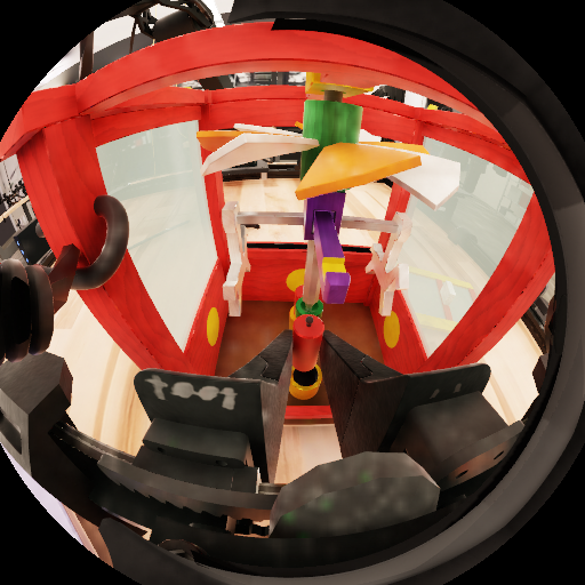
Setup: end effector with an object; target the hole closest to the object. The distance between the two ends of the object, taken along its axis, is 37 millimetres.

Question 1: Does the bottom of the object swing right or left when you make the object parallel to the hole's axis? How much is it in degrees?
Left, 1°
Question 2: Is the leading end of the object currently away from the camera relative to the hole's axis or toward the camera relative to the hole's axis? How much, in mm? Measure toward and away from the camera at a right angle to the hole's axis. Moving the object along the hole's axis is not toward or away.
Away, 2.1 mm
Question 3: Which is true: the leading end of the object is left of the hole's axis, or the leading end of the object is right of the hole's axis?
Left
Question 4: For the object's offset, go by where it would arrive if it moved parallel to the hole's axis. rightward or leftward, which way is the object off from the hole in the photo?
leftward
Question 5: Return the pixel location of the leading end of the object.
(303,361)
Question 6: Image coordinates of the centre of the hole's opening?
(305,374)
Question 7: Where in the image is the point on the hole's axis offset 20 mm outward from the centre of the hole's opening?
(308,358)
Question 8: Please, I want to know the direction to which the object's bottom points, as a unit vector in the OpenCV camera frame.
[-0.03, 0.73, 0.68]
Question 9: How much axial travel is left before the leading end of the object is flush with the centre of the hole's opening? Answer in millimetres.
12.9 mm
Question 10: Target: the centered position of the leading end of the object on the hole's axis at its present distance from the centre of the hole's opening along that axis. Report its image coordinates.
(307,365)
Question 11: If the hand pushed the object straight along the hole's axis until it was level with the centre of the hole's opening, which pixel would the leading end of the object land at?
(302,370)
